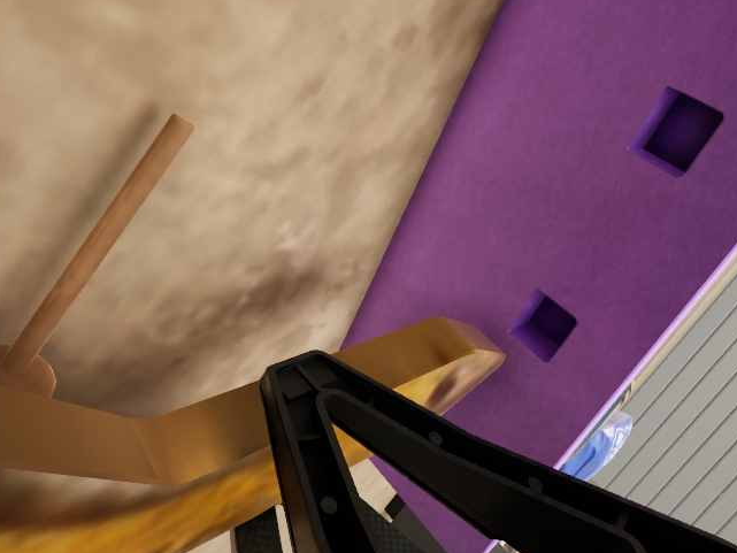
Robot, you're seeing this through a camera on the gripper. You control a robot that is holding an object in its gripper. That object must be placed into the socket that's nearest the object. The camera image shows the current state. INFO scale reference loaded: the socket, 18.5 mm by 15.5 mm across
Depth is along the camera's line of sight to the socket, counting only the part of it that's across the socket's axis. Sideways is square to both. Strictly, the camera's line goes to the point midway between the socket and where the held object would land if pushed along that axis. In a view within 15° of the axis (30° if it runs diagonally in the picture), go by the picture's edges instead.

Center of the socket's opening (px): (542, 326)
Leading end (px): (490, 343)
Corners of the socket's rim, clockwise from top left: (536, 287), (579, 320), (547, 365), (508, 331)
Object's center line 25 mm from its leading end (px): (436, 368)
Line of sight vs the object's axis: 40°
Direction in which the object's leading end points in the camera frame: [0.73, -0.13, 0.67]
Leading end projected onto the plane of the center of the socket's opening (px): (511, 332)
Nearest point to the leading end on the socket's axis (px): (521, 337)
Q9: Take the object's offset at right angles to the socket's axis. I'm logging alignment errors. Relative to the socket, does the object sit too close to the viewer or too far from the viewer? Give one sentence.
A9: It sits too far from the viewer.
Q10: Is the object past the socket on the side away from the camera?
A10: Yes
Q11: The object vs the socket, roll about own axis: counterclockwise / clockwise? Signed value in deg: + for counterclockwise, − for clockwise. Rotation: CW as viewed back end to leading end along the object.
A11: 1
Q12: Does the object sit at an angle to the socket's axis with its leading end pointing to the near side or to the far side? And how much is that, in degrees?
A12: Near side, 5°
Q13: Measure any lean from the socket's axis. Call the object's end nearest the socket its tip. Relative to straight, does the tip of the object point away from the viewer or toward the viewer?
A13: toward
